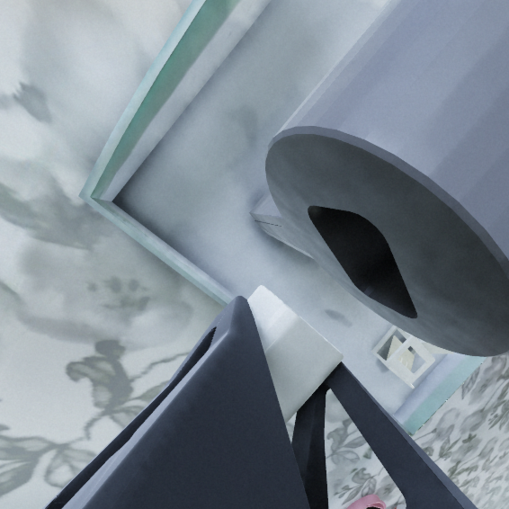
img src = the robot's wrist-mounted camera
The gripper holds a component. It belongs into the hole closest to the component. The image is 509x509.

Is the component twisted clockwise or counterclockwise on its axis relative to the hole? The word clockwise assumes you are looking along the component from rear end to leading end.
counterclockwise

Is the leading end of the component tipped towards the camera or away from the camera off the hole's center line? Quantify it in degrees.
0°

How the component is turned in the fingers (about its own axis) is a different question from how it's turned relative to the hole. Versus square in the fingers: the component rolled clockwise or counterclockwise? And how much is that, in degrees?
9° clockwise

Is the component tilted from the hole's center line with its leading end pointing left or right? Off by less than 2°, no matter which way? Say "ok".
ok

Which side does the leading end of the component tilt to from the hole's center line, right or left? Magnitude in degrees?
1° left

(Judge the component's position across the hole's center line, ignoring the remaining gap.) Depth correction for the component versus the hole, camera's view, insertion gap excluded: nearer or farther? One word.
nearer

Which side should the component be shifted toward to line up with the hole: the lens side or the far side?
the lens side

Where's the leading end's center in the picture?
(304, 321)

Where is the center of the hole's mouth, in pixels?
(364, 267)

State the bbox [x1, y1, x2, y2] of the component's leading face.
[261, 283, 345, 356]

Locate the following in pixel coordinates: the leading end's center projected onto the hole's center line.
(311, 326)

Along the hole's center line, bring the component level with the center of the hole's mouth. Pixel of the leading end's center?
(344, 277)
